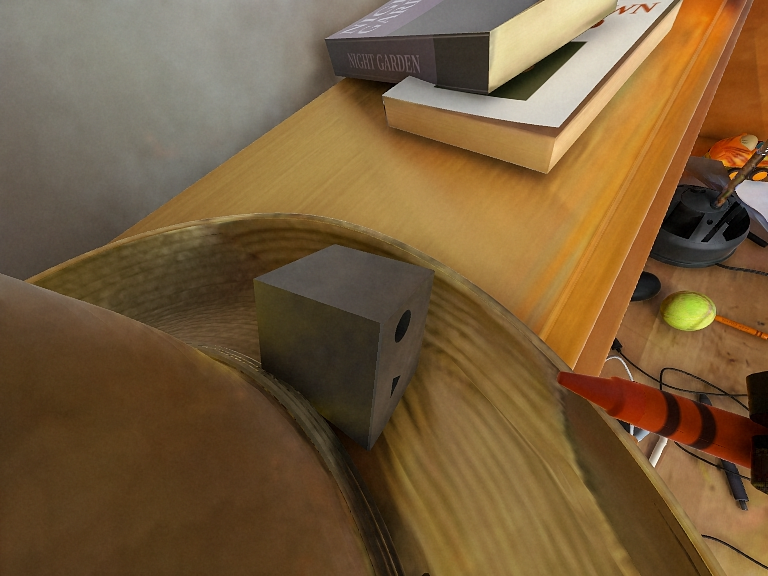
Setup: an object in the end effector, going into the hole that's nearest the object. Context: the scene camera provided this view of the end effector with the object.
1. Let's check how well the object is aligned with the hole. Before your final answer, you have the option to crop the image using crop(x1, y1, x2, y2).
crop(308, 116, 768, 576)
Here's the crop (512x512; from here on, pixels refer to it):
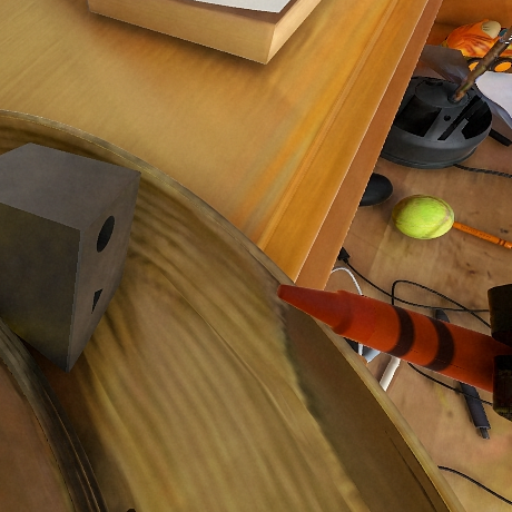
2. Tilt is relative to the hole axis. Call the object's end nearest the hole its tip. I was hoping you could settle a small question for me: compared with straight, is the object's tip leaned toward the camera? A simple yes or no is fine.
No
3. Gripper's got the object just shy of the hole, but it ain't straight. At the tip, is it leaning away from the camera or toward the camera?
Away
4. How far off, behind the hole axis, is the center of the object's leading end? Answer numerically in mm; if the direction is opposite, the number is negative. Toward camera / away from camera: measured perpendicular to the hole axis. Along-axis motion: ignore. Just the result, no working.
-0.6
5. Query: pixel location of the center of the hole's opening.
(105, 233)
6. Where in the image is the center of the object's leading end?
(277, 289)
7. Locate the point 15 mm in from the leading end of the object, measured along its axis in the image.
(377, 324)
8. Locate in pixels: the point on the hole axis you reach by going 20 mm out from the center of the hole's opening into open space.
(196, 264)
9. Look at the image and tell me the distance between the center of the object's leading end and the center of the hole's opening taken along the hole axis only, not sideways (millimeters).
34.8
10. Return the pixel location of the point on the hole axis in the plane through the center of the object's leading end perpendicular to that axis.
(276, 291)
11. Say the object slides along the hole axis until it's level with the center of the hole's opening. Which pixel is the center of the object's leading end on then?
(105, 231)
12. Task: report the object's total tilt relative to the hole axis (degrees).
5
